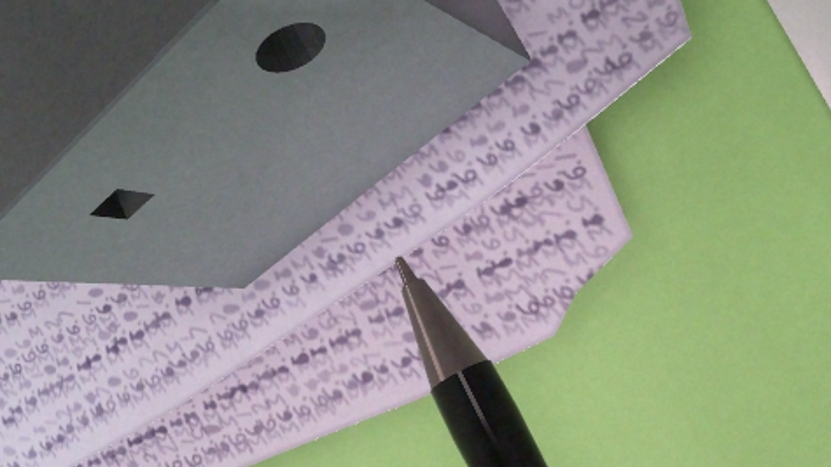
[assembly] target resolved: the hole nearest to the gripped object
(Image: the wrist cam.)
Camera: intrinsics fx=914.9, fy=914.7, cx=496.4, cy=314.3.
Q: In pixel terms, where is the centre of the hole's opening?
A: [291, 48]

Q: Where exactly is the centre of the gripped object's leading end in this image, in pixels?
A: [397, 256]

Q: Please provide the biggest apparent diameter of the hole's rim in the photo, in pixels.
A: 75

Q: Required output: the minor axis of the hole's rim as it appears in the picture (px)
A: 44

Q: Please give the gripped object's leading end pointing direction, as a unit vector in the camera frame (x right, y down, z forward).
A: [-0.47, -0.86, 0.19]

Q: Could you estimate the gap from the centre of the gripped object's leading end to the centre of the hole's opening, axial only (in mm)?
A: 32.0

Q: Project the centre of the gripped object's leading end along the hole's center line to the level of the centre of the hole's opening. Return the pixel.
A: [287, 38]

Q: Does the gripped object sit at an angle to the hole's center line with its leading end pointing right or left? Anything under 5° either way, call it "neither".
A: neither

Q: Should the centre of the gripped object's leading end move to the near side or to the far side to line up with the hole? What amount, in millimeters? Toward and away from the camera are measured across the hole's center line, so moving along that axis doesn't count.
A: 2.1 mm to the far side

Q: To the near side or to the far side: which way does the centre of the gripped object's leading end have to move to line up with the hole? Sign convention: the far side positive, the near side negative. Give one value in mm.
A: 2.1

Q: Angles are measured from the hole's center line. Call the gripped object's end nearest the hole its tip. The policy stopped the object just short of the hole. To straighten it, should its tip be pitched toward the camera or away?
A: Its tip should be pitched away from the camera.

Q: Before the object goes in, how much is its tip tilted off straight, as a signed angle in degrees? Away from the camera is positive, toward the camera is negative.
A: -2°
